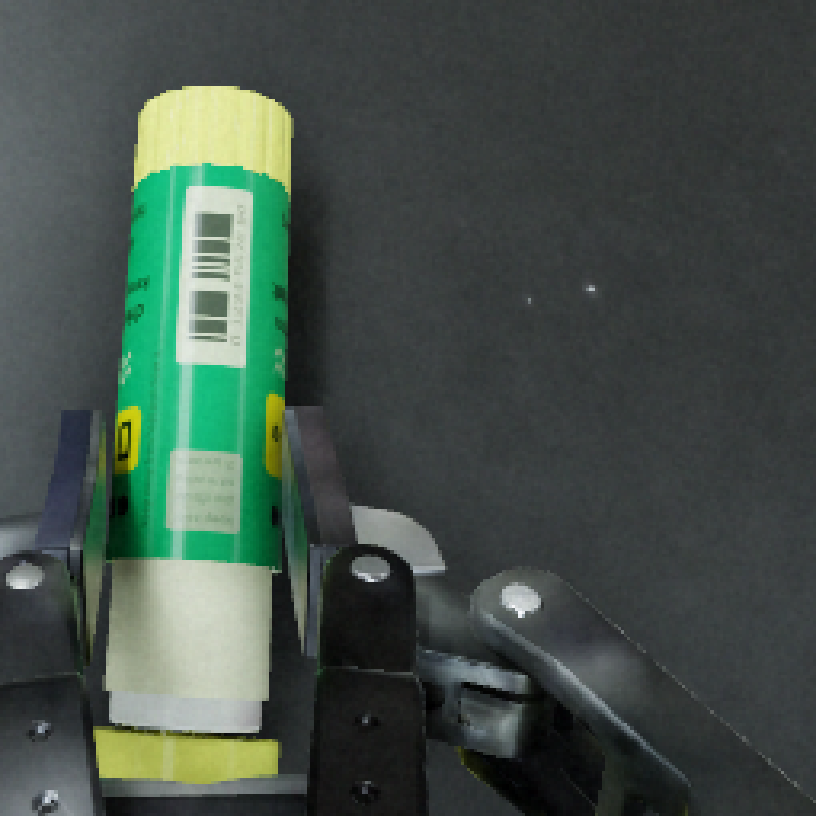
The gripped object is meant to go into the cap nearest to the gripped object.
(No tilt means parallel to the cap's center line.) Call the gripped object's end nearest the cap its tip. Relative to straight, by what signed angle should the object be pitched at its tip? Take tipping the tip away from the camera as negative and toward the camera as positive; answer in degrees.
+2°
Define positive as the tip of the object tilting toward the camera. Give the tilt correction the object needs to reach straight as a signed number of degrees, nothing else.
2
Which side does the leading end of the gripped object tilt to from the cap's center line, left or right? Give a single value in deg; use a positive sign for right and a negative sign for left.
1
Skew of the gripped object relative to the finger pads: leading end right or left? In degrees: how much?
4 degrees left
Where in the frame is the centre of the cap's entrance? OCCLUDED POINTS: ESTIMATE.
(185, 734)
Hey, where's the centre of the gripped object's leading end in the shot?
(184, 726)
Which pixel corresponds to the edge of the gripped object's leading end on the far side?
(184, 722)
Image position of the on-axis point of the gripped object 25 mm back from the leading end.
(192, 567)
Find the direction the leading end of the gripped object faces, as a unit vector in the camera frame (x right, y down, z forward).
[-0.06, 0.94, -0.34]
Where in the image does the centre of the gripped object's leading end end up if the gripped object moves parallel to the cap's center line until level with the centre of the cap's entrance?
(183, 735)
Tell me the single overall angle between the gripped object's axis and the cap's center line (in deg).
2
